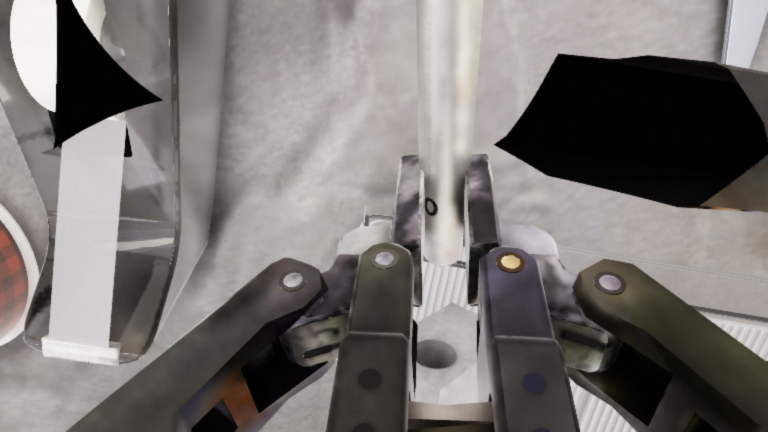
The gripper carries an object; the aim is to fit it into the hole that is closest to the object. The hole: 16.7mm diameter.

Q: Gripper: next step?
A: Tilt the object's back end 3° to the right and 27° away from the viewer, pivoting on its leading end. Then push it straight in.
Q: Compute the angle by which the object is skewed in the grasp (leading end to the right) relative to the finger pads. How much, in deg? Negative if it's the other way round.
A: -1
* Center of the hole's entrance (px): (433, 353)
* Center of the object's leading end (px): (441, 266)
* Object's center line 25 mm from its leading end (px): (443, 215)
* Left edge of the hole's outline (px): (410, 350)
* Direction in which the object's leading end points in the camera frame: [0.07, 0.68, 0.73]
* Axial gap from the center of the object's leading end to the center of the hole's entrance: 35 mm
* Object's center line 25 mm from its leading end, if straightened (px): (449, 195)
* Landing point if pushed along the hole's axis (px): (432, 354)
